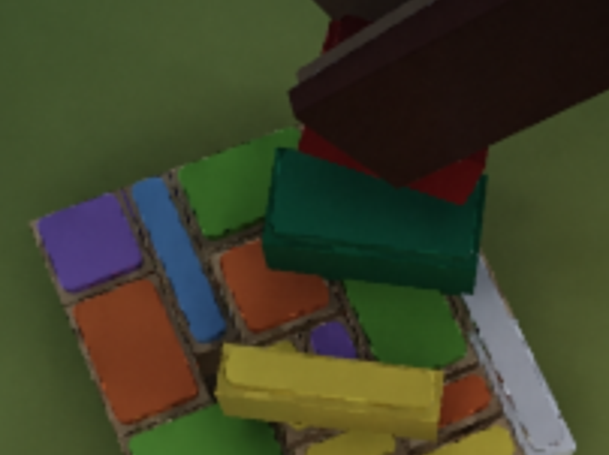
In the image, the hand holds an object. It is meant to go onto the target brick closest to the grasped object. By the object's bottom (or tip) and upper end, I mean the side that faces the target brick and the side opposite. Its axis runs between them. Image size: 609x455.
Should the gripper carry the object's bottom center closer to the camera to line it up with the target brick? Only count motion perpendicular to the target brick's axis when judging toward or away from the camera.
Yes
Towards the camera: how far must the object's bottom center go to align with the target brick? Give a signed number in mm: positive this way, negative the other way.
5.2
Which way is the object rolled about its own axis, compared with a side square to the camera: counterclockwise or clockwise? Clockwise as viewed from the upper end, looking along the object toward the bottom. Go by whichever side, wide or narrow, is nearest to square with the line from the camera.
Counterclockwise
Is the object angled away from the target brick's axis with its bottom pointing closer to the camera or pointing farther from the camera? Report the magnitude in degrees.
Closer, 5°
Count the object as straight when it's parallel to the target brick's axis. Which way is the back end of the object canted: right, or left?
It's canted right.
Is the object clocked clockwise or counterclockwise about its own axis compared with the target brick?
Clockwise
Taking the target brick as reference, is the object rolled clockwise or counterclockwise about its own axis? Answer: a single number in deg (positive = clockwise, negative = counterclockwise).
4
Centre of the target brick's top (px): [375, 201]
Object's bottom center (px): [391, 132]
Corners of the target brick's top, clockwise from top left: [280, 146], [481, 172], [471, 258], [267, 232]
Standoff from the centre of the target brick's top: 9.8 mm
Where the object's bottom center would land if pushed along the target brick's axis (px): [391, 169]
